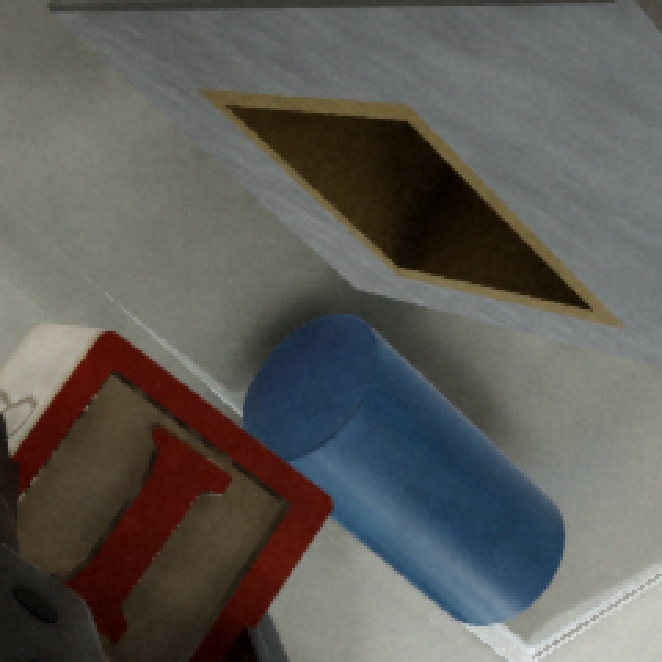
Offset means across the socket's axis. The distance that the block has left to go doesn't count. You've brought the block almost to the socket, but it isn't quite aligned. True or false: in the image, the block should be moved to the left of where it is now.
False
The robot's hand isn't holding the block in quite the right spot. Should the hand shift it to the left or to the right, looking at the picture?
It should shift it to the right.
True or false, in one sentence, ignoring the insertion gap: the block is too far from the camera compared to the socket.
True, it is too far from the camera.
